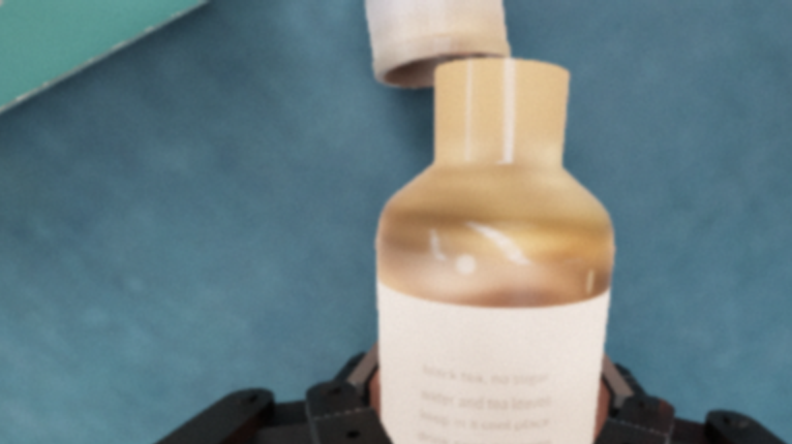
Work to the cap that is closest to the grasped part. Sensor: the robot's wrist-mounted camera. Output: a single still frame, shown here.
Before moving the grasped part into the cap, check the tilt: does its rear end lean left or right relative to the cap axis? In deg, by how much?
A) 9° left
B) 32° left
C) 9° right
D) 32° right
A

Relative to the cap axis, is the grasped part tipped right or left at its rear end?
left

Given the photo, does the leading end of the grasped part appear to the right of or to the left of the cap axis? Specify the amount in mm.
right, 16.1 mm

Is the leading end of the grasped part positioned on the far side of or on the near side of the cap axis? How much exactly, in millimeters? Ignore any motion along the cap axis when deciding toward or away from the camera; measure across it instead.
Can't tell exactly from this view: somewhere between 33.0 mm to the near side and 22.0 mm to the near side. I'd look again from closer, or from another side.

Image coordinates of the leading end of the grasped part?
(501, 74)

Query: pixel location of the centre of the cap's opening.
(443, 72)

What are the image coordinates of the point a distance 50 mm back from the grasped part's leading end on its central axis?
(493, 264)

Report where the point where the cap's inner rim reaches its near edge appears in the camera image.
(437, 56)

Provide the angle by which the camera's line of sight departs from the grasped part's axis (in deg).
80°

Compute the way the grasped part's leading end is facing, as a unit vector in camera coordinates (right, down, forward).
[0.04, -0.95, -0.30]

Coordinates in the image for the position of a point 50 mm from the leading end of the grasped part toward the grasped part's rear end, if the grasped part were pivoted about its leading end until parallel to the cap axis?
(521, 263)

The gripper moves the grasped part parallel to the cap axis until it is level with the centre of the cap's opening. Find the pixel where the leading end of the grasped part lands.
(498, 42)
